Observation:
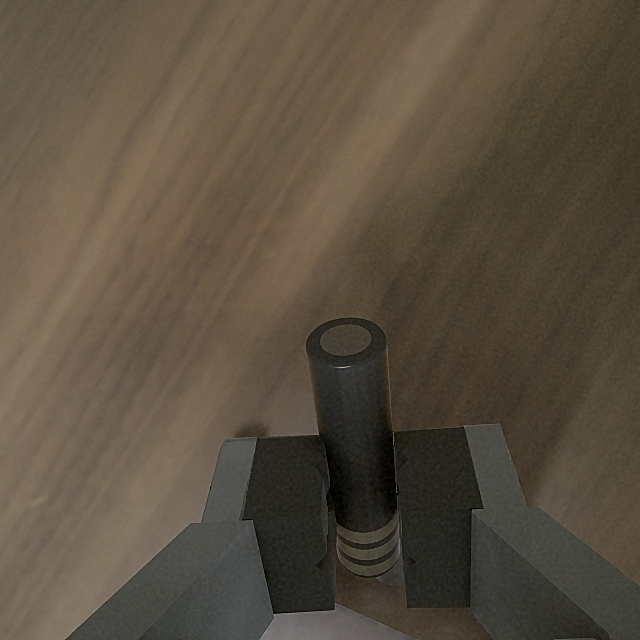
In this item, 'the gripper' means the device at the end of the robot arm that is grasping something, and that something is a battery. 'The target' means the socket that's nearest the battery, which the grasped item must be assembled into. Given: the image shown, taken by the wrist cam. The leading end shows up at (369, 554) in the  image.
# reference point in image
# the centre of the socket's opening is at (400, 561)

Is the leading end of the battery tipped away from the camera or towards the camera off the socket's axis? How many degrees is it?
13.1° away

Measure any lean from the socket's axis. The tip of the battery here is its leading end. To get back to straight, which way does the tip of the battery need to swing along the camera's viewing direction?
Toward the camera

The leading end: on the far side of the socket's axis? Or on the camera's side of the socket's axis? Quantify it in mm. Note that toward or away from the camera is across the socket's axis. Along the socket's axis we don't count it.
2 mm to the camera's side

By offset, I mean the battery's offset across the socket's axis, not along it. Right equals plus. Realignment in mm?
5 mm

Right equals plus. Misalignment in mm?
-5 mm

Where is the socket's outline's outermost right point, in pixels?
(433, 559)

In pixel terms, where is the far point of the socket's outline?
(397, 538)

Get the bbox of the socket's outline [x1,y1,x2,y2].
[367, 538, 433, 586]

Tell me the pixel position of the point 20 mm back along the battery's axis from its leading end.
(360, 472)

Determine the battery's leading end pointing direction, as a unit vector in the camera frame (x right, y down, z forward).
[0.11, 0.81, 0.57]

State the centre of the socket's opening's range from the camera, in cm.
11.6 cm

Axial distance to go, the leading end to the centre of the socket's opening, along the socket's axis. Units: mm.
3 mm

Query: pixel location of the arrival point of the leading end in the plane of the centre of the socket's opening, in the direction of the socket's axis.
(370, 571)
